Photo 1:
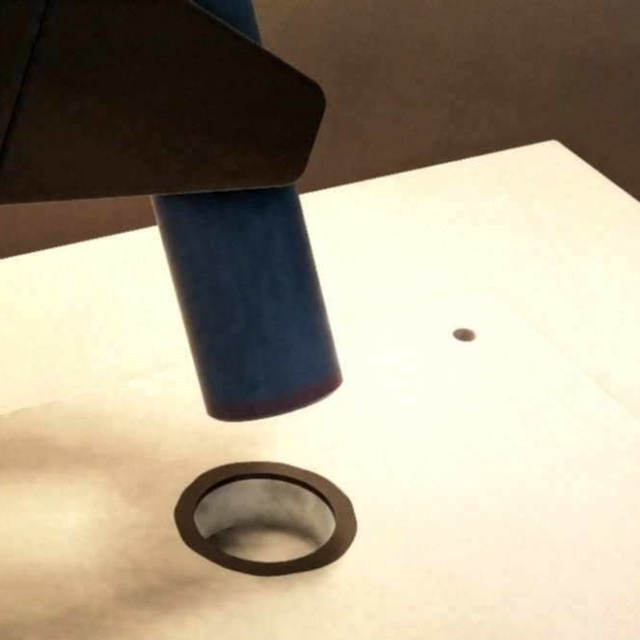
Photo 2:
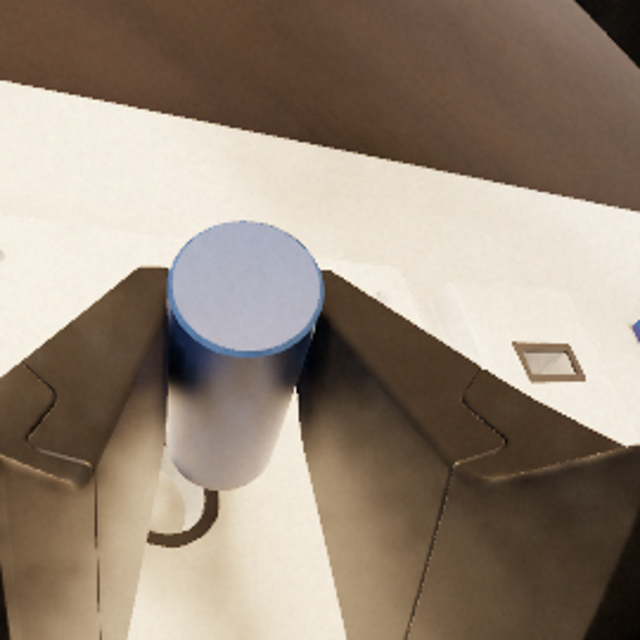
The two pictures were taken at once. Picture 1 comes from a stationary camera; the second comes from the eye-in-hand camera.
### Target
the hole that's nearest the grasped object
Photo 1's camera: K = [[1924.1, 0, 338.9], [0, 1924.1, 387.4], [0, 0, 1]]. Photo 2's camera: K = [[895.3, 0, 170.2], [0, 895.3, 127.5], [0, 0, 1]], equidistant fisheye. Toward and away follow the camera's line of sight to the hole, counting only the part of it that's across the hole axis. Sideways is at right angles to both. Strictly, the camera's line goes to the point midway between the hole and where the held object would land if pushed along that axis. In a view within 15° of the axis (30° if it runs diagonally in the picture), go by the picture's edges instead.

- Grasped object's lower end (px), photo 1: [275, 399]
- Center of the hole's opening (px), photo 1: [265, 516]
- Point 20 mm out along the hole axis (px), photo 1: [275, 379]
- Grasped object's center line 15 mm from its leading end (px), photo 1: [244, 273]
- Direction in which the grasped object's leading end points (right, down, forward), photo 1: [0.23, 0.94, 0.25]
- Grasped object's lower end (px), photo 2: [220, 441]
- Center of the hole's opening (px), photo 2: [160, 486]
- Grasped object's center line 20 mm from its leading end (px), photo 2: [229, 391]
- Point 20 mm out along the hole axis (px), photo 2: [216, 432]
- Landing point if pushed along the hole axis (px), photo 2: [168, 489]
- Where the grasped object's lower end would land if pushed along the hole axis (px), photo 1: [266, 524]
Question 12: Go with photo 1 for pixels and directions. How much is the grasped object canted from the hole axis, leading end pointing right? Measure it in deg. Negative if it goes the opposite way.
18
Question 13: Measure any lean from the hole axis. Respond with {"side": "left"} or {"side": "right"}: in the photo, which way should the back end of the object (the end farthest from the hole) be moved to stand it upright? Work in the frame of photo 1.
{"side": "right"}
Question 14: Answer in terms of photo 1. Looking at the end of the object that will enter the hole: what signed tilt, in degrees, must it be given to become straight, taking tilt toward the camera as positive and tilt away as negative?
-20°
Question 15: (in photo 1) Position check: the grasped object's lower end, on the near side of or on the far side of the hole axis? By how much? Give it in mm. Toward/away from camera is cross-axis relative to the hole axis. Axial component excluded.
1.5 mm to the near side
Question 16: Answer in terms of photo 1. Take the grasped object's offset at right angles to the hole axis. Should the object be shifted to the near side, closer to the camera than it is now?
No
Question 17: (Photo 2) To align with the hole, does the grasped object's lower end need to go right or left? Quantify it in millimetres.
1.3 mm left
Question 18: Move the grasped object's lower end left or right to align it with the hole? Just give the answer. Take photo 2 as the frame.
Left
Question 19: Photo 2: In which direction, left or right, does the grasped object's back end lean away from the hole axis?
Left
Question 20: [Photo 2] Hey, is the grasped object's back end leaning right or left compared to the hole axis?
Left
